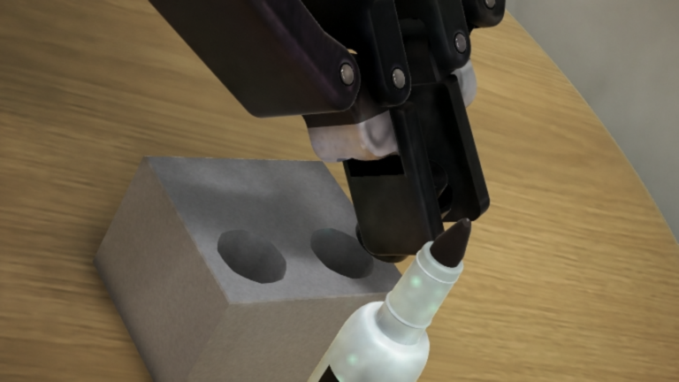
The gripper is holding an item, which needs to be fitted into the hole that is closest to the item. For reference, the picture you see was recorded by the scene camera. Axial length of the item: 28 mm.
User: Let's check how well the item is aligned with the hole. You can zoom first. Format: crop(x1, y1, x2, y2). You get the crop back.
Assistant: crop(250, 90, 510, 350)
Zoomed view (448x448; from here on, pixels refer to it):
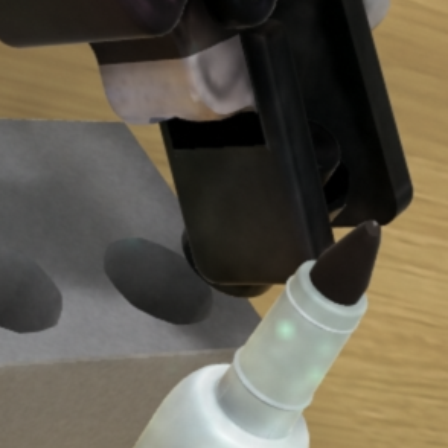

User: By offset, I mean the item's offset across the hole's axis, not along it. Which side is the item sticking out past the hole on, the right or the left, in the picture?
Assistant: right

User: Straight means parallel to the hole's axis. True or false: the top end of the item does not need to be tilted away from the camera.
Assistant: False
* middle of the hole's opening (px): (158, 280)
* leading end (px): (228, 256)
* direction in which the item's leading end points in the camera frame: [-0.42, 0.62, 0.66]
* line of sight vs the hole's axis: 56.7°
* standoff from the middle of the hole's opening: 9.5 mm
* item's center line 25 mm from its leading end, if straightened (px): (306, 134)
